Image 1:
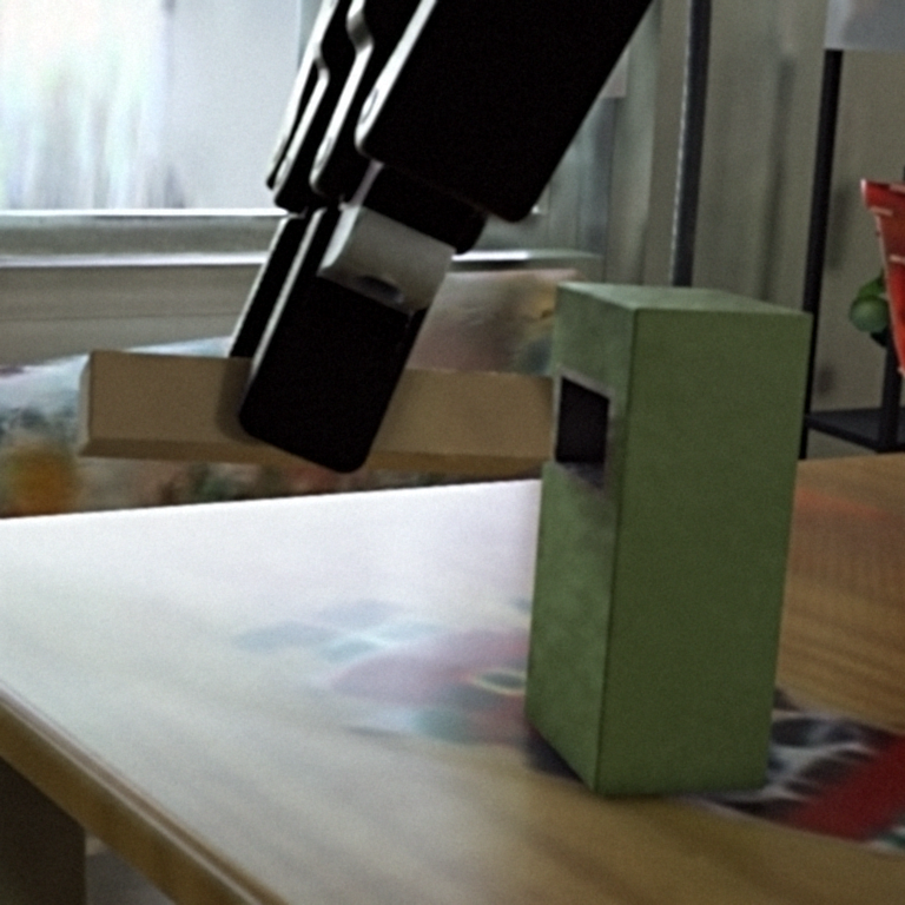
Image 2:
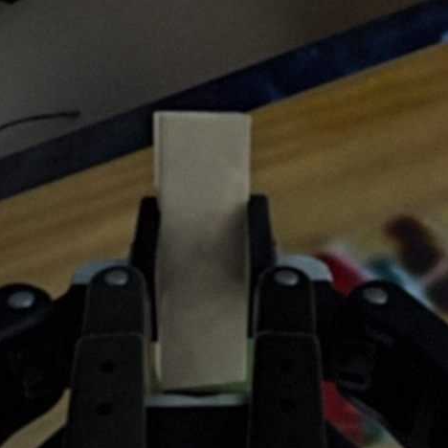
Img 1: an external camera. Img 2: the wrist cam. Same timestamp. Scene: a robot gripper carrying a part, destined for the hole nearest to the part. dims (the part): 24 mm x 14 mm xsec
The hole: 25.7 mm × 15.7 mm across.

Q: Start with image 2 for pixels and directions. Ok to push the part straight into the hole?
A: No. Roll the part 18° clockwise, as seen from its rear end. Then slide it straight in.
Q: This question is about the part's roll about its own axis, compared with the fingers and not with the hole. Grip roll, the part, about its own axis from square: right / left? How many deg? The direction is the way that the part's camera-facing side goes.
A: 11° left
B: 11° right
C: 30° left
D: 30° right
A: B
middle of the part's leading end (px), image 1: (531, 427)
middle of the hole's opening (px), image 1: (581, 431)
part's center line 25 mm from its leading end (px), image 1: (388, 420)
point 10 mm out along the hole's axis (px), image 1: (525, 429)
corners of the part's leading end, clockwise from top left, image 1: (511, 397), (554, 375), (554, 460), (510, 476)
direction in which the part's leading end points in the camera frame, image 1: [0.96, 0.05, 0.26]
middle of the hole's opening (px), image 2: (201, 403)
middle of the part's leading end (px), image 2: (199, 375)
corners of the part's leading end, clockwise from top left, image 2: (155, 368), (235, 361), (245, 381), (160, 390)
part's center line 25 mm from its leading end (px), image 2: (200, 292)
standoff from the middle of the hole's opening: 9.0 mm
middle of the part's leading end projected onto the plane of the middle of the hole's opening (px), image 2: (199, 404)
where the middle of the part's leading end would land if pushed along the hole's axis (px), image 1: (581, 428)
